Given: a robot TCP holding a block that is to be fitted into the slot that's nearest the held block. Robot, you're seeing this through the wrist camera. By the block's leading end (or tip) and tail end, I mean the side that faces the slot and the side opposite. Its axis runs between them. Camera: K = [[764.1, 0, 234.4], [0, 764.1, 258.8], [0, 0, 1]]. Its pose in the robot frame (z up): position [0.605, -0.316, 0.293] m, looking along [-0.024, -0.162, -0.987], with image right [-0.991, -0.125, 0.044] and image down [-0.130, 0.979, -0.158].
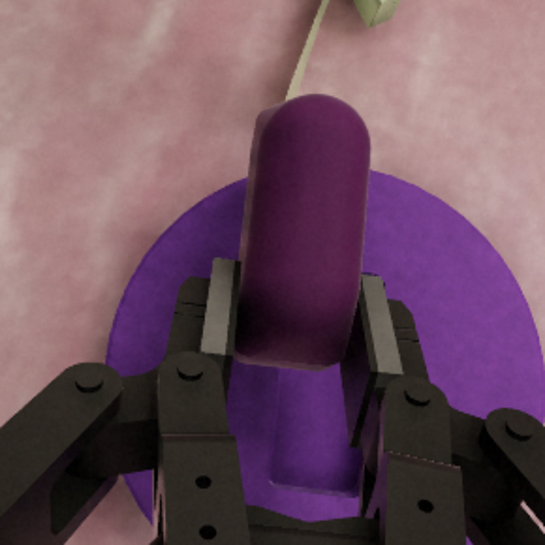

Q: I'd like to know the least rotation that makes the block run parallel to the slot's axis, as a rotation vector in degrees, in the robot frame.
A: [-4, 0, 0]
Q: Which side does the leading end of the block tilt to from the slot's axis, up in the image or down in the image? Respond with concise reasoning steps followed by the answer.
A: Leading end at (291, 247)
30 mm back along its center line: (307, 215)
If it were straight, that would be at (307, 225)
The difference has a component of 9.3 px up in the image
At about 4.3 px/mm, that's 9.3 / 4.3 = 2.2 mm
Its tail end leans asin(2.2 / 30) = 4° that way, so its leading end points down in the image
Answer: Down
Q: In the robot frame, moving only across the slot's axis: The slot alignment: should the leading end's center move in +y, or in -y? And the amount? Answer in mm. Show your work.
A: Move right ≈ 12.9 mm, along [-0.99, -0.12, 0.00]
Move down in the image ≈ 34.3 mm, along [-0.12, 0.99, 0.00]
y: 12.9 × -0.12 + 34.3 × 0.99 = 32.4 mm
Answer: +y, 32.4 mm
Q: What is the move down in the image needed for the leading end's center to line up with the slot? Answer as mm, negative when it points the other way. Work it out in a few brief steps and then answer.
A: Leading end at (291, 247), slot at (327, 378)
Gap along the axis ≈ 23.6 mm
Pushed straight in, it lands at (282, 261)
Its miss has a component of 117.1 px up in the image
Scale that way ≈ 3.41 px/mm
Offset = 117.1 / 3.41 = 34.3 mm
Answer: 34.3
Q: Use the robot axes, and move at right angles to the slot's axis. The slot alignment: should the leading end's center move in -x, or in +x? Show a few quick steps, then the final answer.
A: Move right ≈ 12.9 mm, along [-0.99, -0.12, 0.00]
Move down in the image ≈ 34.3 mm, along [-0.12, 0.99, 0.00]
x: 12.9 × -0.99 + 34.3 × -0.12 = -16.9 mm
Answer: -x
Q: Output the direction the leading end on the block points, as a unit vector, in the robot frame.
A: [-0.01, 0.07, -1.00]
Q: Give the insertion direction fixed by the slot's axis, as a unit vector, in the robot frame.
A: [0.00, 0.00, -1.00]
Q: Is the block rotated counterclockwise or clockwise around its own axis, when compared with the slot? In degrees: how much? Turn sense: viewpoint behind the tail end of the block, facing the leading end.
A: Counterclockwise, 1°
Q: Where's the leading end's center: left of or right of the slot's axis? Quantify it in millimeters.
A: Left, 12.9 mm
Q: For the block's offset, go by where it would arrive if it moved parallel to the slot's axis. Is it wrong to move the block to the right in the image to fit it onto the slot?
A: No
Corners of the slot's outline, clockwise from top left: (291, 262), (387, 275), (365, 500), (265, 487)
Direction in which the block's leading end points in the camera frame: [-0.05, 0.23, 0.97]
